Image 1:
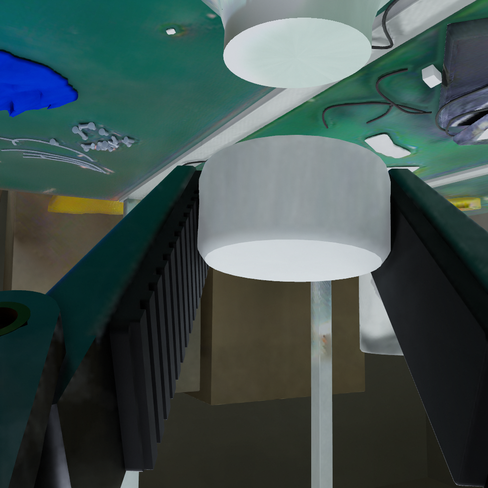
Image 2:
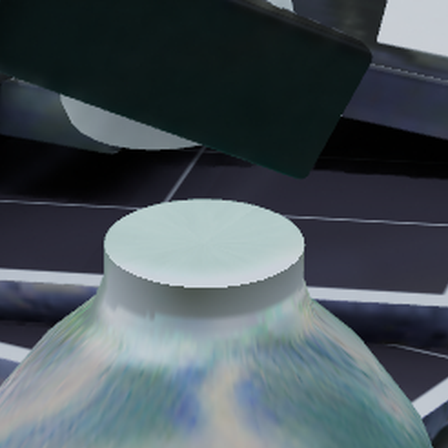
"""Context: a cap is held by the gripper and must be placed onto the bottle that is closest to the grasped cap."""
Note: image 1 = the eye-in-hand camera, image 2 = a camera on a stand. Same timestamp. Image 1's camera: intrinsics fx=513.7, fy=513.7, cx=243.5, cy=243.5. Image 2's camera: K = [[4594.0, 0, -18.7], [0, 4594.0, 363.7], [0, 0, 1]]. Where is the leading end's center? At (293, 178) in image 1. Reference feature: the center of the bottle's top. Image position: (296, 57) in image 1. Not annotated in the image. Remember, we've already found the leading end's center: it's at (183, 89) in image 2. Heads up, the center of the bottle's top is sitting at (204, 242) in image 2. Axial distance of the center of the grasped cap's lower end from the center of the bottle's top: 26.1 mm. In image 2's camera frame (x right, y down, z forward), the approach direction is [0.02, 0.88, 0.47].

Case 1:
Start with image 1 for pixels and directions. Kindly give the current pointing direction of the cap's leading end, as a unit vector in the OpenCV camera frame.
[0.04, -0.96, 0.27]

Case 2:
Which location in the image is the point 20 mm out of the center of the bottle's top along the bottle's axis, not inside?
(296, 152)

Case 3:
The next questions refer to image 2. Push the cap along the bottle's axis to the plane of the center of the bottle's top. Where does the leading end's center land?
(182, 248)

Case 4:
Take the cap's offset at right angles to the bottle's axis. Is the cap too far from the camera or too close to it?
Too close to the camera, by 2.0 mm.

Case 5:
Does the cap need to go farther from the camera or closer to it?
Farther from the camera, by 2.0 mm.

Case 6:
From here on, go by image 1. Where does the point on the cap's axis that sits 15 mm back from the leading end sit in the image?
(292, 253)

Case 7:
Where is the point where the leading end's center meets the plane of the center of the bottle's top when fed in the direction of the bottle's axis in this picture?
(292, 49)

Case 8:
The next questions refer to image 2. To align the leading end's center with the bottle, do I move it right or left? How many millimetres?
Right, 3.2 mm

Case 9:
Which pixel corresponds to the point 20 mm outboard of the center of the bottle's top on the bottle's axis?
(204, 121)

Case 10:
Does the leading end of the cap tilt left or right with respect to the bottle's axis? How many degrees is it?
Right, 8°

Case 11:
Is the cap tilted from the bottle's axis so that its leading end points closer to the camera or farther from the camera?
Farther

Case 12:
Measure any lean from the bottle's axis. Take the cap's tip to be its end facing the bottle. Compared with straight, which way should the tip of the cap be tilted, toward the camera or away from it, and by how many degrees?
Toward the camera, 4°

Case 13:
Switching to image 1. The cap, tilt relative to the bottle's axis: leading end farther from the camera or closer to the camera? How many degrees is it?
Farther, 9°
